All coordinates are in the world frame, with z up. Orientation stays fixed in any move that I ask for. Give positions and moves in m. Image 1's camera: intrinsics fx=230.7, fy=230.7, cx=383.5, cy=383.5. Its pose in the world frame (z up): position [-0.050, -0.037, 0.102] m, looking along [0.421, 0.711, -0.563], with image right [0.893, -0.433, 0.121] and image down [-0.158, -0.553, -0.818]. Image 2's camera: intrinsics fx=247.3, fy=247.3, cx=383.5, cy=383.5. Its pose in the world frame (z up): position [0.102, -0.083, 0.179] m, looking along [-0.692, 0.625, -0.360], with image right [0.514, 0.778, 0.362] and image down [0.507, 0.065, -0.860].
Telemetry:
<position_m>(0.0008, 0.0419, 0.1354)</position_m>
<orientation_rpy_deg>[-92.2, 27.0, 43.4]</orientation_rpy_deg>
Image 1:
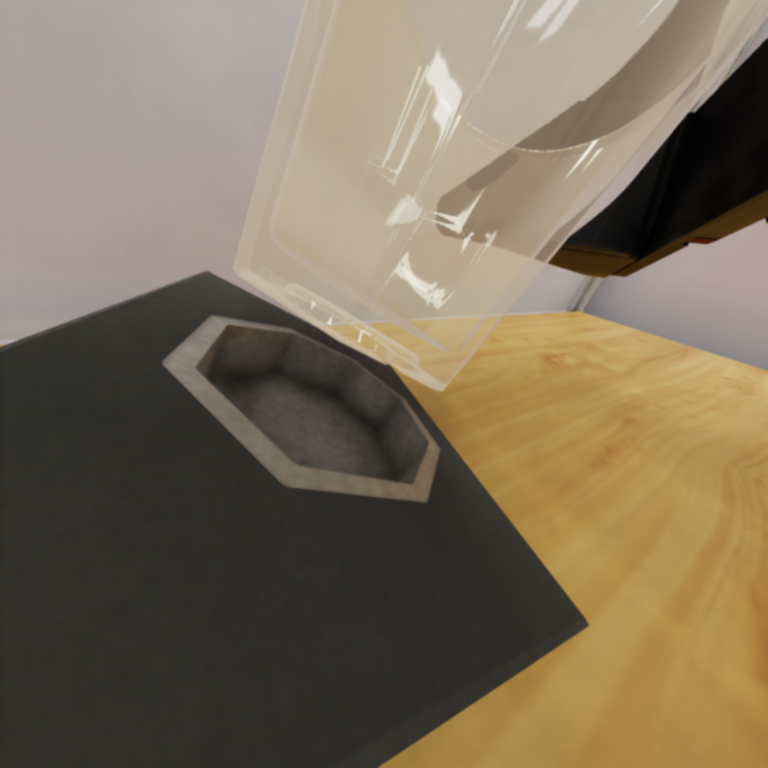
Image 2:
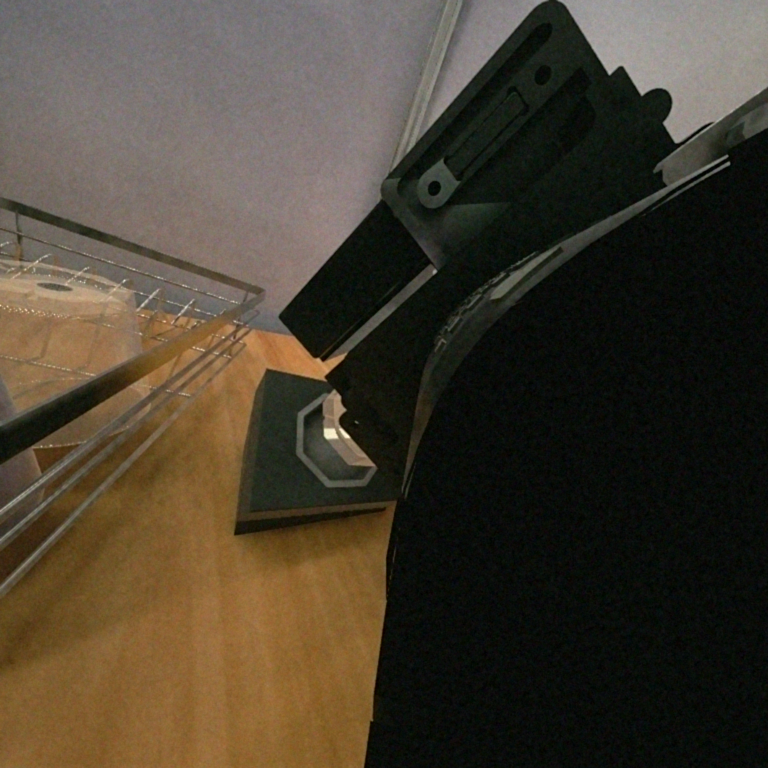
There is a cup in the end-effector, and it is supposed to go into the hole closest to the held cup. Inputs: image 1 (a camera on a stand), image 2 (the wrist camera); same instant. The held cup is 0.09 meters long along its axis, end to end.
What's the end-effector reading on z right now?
0.1354
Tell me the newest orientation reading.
[-92.2, 27.0, 43.4]
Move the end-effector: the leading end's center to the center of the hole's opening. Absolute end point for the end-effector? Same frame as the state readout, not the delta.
(-0.0056, 0.0375, 0.1188)
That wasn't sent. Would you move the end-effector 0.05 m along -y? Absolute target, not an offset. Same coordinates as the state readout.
(0.0008, -0.0081, 0.1354)
